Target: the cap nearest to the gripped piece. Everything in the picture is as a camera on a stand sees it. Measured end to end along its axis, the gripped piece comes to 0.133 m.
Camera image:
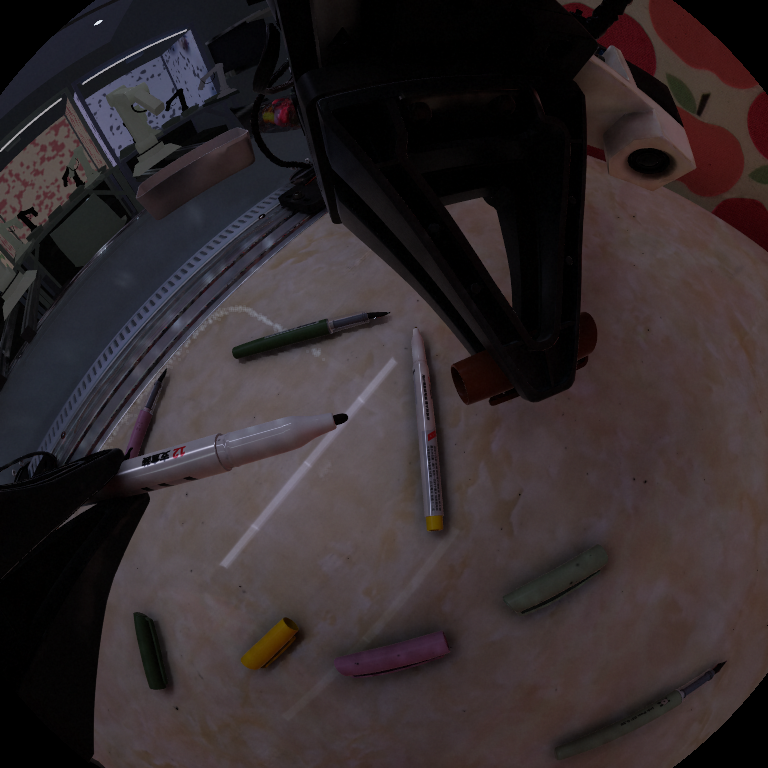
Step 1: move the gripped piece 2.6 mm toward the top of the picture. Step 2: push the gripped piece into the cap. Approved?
Not yet. That move goes the wrong way. Swing the gripped piece's tail end 4 deg toward the bottom of the picture and 4 deg away from the viewer, pivoting on its leading end. Shift the gripped piece 2.6 mm toward the bottom of the picture. Then push it straight in.
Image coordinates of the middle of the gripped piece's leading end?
x=348, y=416
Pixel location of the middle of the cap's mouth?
x=459, y=385
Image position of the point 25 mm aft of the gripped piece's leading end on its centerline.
x=251, y=444
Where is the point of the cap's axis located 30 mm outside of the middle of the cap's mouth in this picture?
x=343, y=429
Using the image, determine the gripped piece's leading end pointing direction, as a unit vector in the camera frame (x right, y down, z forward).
[0.96, -0.29, 0.08]
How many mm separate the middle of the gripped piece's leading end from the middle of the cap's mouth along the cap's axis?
27.6 mm
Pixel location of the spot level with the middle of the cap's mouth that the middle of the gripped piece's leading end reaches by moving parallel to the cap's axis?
x=456, y=374
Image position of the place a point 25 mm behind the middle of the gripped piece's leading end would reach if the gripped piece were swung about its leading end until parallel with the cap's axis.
x=256, y=450
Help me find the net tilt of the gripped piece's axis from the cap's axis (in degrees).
5
